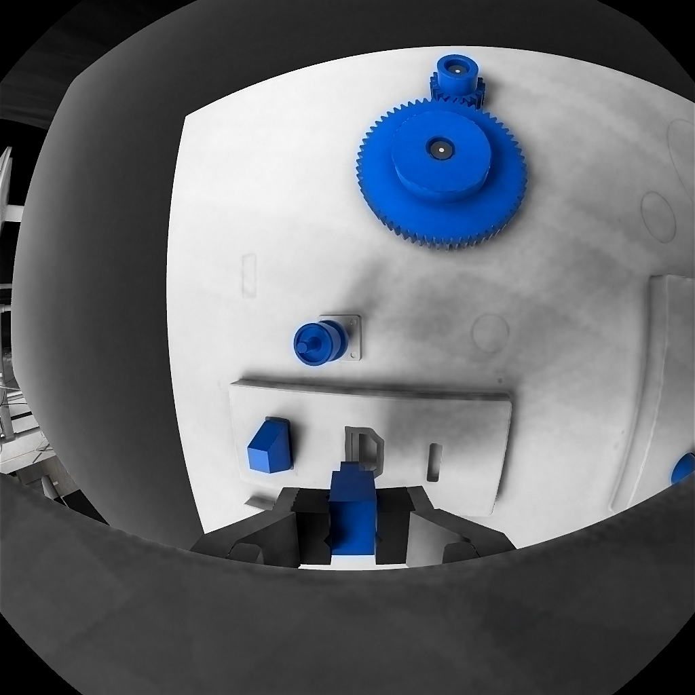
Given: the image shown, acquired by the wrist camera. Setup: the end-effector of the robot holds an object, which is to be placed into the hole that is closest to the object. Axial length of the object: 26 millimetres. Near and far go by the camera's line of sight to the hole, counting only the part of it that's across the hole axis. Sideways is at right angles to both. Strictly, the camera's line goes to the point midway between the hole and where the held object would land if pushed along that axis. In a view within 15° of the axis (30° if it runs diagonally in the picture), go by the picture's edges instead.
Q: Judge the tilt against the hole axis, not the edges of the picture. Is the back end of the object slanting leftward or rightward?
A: It slants rightward.
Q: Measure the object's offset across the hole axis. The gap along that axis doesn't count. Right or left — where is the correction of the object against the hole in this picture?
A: Left
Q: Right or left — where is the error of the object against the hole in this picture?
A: Right
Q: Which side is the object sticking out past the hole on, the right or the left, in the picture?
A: right
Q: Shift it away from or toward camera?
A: Toward
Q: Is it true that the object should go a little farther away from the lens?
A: No
